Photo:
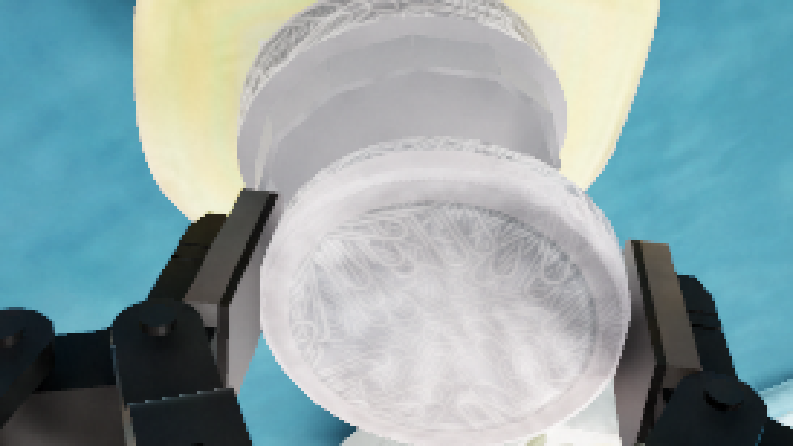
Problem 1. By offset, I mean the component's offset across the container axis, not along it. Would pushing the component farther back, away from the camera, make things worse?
Yes
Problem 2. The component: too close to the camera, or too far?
Too far
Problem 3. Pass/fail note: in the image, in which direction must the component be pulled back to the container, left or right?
Left
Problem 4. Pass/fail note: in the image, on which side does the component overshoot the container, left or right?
Right
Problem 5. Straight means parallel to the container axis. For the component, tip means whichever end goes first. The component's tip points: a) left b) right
b
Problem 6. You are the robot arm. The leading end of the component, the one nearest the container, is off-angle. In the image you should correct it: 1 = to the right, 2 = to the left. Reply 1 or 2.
2
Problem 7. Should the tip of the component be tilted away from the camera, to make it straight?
No
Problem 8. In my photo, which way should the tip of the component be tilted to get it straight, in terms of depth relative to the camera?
Toward the camera
